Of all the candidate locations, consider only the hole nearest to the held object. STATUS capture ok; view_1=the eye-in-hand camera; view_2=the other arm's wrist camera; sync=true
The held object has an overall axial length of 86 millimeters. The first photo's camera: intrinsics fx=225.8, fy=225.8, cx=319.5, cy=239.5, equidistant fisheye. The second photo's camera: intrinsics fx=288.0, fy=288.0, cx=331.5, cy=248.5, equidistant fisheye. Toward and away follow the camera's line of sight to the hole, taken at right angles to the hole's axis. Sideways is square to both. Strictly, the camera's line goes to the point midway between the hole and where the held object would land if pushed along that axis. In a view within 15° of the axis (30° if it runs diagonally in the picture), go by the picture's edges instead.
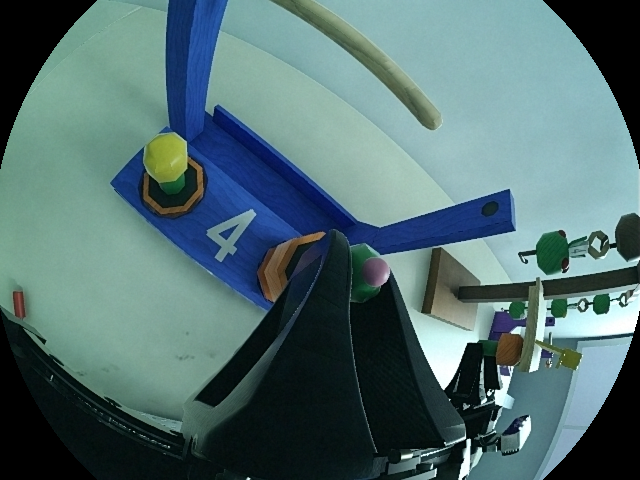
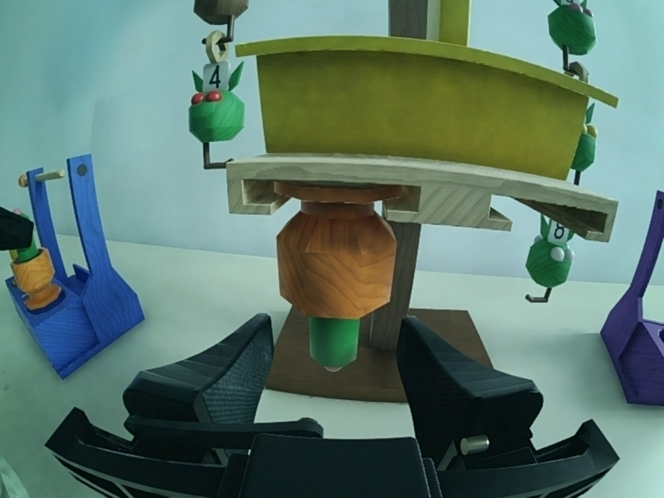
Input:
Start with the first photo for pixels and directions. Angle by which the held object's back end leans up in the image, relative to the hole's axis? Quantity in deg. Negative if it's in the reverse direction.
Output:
-0.1
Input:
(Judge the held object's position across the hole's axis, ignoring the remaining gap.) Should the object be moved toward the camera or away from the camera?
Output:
away from the camera
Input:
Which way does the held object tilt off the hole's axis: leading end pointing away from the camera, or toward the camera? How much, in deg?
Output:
0.3° away
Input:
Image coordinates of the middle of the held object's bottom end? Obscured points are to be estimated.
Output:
(289, 276)
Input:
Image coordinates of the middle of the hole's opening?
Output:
(291, 276)
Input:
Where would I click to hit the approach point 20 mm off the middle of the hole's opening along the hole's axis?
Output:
(304, 275)
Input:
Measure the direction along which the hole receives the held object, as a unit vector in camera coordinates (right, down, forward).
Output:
[-0.47, 0.16, 0.87]
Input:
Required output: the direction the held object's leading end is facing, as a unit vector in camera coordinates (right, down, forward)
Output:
[-0.47, 0.16, 0.87]
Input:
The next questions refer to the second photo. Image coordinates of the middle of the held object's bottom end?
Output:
(43, 297)
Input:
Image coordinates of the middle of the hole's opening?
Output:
(46, 300)
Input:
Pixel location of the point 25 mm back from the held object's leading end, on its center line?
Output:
(34, 273)
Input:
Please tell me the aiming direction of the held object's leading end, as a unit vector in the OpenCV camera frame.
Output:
[-0.02, 0.92, 0.38]
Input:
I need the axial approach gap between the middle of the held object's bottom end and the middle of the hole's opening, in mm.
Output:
3.2
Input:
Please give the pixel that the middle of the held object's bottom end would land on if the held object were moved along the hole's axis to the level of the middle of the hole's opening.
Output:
(44, 300)
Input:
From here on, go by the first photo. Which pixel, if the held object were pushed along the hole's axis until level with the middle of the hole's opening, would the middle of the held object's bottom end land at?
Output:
(287, 276)
